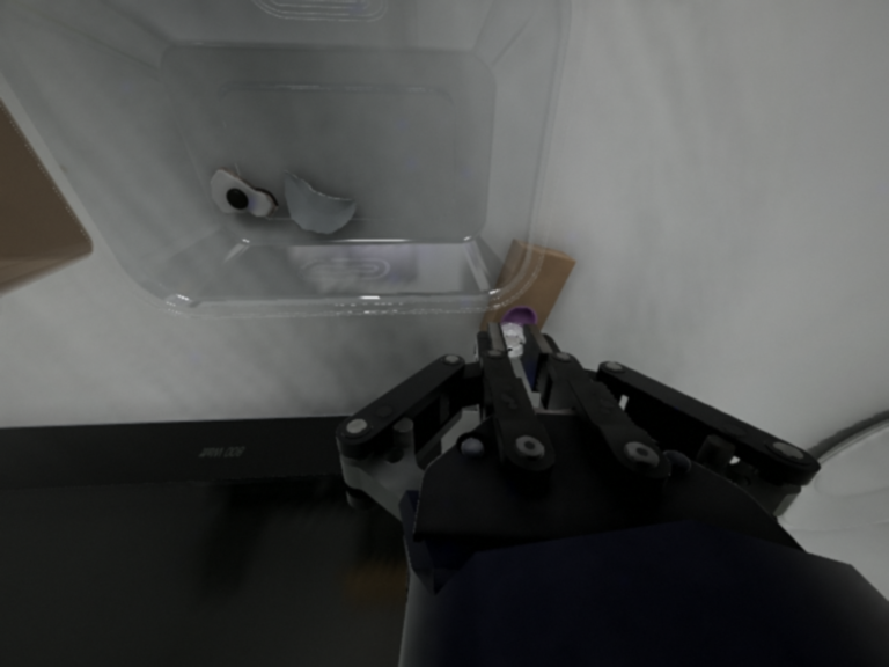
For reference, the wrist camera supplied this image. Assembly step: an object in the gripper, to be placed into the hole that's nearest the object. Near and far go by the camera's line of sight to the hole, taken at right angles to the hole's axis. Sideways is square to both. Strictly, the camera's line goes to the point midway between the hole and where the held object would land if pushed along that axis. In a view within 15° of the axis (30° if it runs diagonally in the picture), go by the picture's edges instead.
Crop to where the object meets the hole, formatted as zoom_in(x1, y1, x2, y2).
zoom_in(450, 270, 570, 390)
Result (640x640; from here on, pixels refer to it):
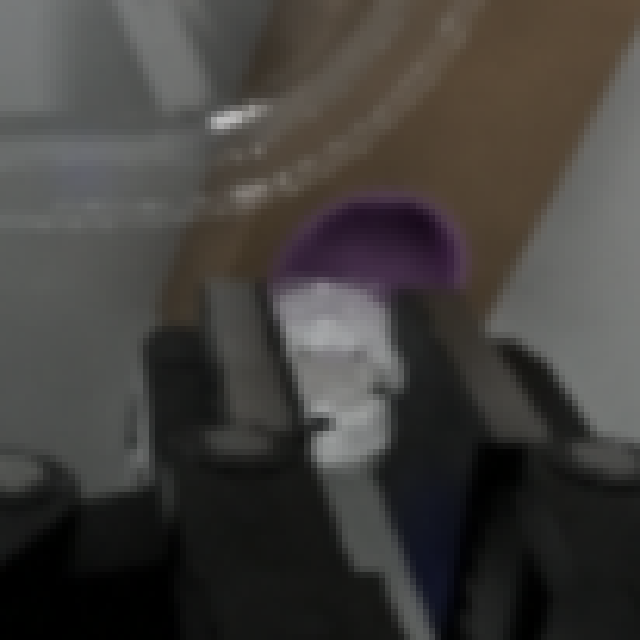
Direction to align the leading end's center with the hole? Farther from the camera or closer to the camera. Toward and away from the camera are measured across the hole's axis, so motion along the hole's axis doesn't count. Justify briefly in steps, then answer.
Leading end at (323, 341), hole at (368, 280)
Gap along the axis ≈ 15.6 mm
Pushed straight in, it lands at (288, 271)
Its miss has a component of 43.6 px closer to the camera
Scale that way ≈ 6.96 px/mm
Offset = 43.6 / 6.96 = 6.3 mm
Answer: farther
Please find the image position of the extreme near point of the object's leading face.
(287, 274)
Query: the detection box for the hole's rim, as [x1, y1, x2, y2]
[279, 201, 456, 353]
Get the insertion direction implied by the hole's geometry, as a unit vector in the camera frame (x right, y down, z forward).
[-0.07, -0.53, 0.84]
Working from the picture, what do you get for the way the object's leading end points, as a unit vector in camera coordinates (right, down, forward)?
[0.14, -0.58, 0.80]
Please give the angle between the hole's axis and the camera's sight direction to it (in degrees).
35°
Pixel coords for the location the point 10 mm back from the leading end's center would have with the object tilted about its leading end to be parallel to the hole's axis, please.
(348, 392)
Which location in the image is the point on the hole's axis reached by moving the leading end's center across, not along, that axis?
(409, 350)
